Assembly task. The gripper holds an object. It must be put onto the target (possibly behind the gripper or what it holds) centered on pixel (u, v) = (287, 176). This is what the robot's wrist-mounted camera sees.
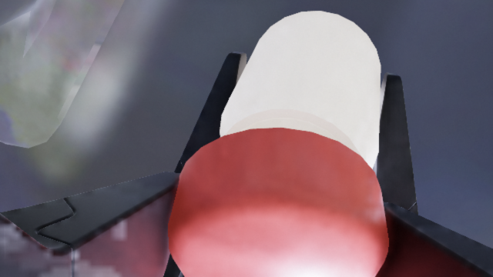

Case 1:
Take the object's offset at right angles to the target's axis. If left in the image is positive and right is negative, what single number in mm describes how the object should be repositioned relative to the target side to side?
-0.8 mm

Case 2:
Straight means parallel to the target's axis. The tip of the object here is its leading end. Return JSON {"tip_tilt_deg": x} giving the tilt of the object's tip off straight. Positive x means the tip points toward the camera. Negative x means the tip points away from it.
{"tip_tilt_deg": 11}

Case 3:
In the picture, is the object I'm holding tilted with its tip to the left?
Yes
